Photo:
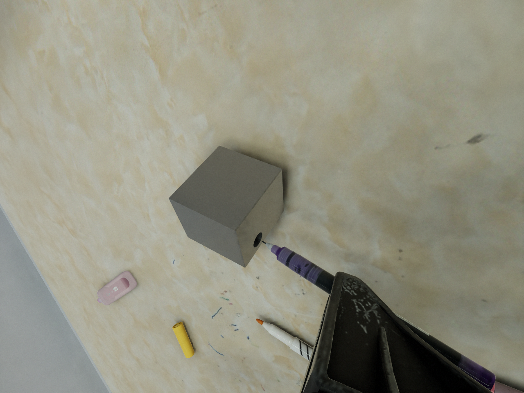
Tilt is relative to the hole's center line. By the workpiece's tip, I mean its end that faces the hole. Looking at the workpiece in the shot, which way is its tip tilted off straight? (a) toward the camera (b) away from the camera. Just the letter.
b
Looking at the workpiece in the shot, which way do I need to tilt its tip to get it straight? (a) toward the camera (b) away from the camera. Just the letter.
a
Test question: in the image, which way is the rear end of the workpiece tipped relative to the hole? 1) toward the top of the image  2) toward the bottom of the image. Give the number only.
2
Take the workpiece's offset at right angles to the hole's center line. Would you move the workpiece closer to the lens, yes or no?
No
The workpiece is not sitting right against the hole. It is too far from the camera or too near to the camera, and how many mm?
Too near to the camera, by 8.4 mm.
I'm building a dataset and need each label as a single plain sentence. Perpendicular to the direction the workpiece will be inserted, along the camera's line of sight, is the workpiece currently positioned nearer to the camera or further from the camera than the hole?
It is positioned nearer to the camera.
